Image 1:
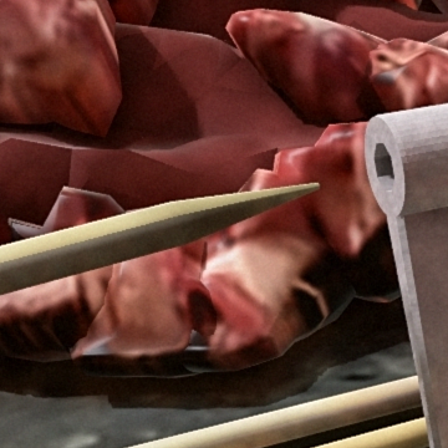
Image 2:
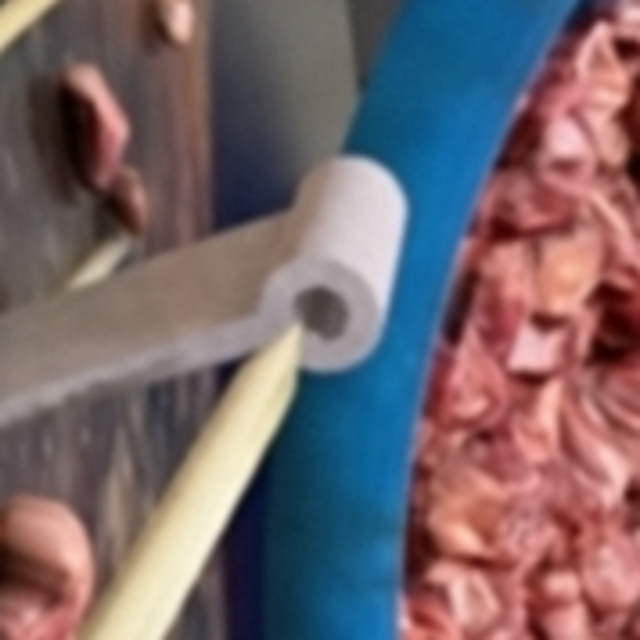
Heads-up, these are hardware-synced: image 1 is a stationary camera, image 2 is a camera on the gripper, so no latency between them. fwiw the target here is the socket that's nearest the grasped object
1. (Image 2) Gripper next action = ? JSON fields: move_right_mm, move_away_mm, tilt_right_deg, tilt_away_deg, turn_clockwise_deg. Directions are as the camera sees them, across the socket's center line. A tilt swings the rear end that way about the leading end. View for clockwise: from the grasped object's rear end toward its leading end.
{"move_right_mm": 1.6, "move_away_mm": 0.7, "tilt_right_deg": 4, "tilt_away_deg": -2, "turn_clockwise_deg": 0}
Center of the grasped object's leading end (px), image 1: [318, 185]
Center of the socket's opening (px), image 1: [384, 167]
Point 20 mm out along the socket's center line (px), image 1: [210, 199]
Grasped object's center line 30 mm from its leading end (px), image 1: [45, 259]
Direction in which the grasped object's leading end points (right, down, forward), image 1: [0.88, -0.29, 0.38]
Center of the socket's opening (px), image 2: [320, 314]
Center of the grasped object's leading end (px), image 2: [298, 327]
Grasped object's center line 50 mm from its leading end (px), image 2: [168, 553]
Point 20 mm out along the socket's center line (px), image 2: [298, 387]
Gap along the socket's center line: 7.5 mm
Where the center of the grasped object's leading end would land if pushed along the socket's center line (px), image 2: [306, 301]
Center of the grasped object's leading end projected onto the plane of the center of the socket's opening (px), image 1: [380, 174]
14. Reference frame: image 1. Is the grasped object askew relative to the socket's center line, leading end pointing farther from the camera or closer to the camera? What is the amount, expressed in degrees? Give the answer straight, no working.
Closer, 1°
